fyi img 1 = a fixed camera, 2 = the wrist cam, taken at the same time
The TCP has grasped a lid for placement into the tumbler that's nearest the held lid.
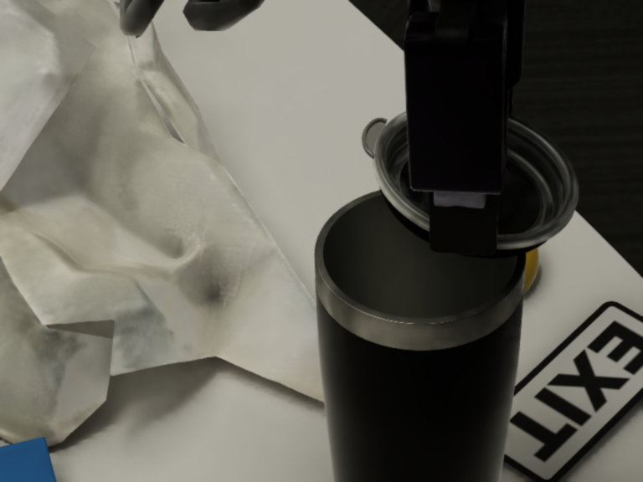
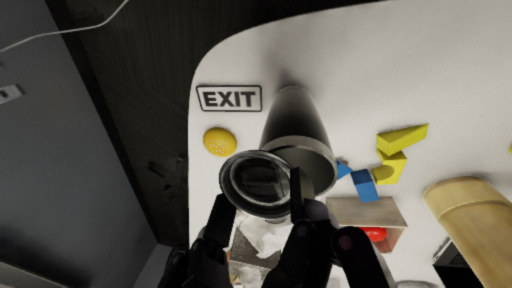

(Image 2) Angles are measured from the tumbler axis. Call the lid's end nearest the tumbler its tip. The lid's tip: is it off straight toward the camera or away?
Away, by 10°.
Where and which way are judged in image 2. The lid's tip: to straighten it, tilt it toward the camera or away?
Toward, by 10°.
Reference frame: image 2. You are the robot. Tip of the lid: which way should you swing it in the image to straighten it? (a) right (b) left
b
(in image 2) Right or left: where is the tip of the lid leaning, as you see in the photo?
right
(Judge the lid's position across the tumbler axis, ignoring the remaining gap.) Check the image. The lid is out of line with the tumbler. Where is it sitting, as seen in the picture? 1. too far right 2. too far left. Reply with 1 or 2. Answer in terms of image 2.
2
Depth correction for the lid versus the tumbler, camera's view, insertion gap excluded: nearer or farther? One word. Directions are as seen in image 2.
nearer
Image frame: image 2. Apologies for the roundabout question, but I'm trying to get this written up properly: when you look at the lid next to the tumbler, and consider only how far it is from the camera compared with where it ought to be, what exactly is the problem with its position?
It's too far from the camera
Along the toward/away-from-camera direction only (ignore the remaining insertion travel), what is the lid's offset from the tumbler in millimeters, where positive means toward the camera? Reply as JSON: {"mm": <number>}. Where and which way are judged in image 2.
{"mm": -1.0}
